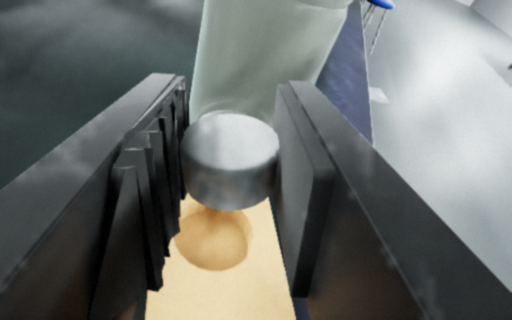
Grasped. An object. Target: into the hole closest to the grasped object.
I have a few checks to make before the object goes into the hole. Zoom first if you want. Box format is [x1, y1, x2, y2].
[100, 50, 370, 320]
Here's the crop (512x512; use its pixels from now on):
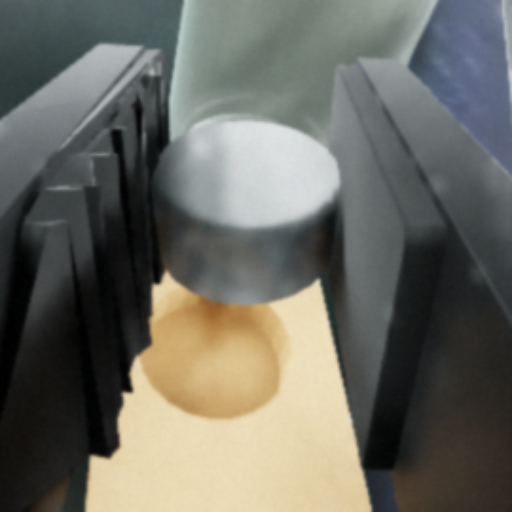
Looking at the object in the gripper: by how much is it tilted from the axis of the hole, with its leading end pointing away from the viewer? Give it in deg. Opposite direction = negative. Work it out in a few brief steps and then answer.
Leading end at (246, 244)
10 mm back along its center line: (247, 189)
If it were straight, that would be at (263, 196)
The difference has a component of 3.2 px away from the viewer
At about 4.99 px/mm, that's 3.2 / 4.99 = 0.6 mm
Its top leans asin(0.6 / 10) = 3° that way, so its leading end points toward the viewer
So: -3
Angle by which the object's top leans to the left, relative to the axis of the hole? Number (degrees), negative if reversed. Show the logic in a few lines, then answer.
Leading end at (246, 244)
10 mm back along its center line: (247, 189)
If it were straight, that would be at (263, 196)
The difference has a component of 16.9 px to the left
At about 7.49 px/mm, that's 16.9 / 7.49 = 2.3 mm
Its top leans asin(2.3 / 10) = 13° that way, so its leading end points to the right
So: +13
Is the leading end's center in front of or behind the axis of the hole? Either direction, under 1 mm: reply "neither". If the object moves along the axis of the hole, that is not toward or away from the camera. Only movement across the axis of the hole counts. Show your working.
Leading end at (246, 244), hole at (217, 343)
Gap along the axis ≈ 34.3 mm
Pushed straight in, it lands at (206, 362)
Its miss has a component of 21.5 px toward the viewer
Scale that way ≈ 4.68 px/mm
Offset = 21.5 / 4.68 = 4.6 mm
So: In front
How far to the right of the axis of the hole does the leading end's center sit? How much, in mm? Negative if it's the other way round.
-0.9
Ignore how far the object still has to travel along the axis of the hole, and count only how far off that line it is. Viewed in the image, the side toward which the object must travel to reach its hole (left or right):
Right
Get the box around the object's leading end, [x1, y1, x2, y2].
[158, 193, 331, 310]
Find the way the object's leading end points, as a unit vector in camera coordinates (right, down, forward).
[-0.07, 0.78, 0.62]
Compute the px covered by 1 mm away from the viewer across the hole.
4.5
